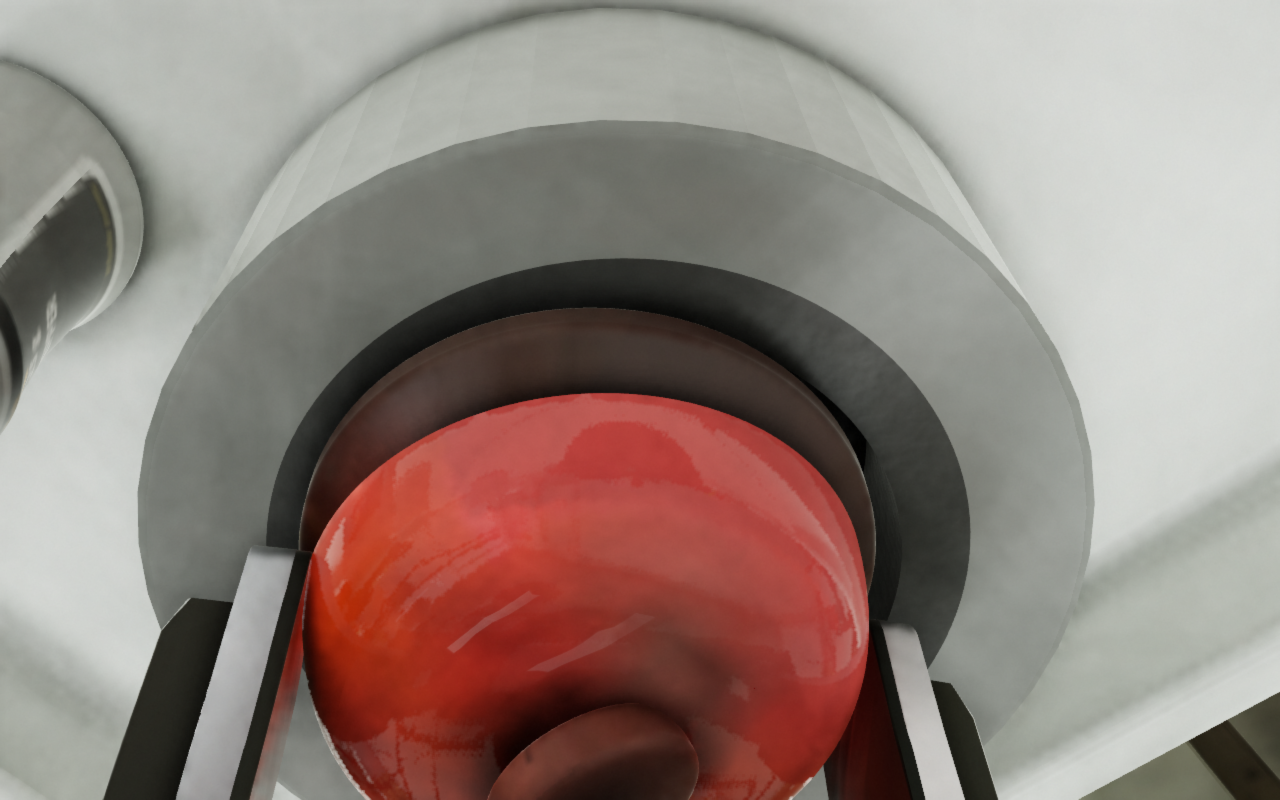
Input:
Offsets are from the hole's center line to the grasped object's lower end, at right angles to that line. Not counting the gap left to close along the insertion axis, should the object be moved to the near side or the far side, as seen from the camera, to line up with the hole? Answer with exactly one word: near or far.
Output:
far
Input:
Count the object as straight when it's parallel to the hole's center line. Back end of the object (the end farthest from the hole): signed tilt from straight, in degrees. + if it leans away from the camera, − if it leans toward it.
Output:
2°
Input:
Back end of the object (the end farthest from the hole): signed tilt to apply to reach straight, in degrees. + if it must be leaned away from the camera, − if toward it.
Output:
-2°
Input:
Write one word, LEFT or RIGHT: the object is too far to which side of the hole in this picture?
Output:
LEFT
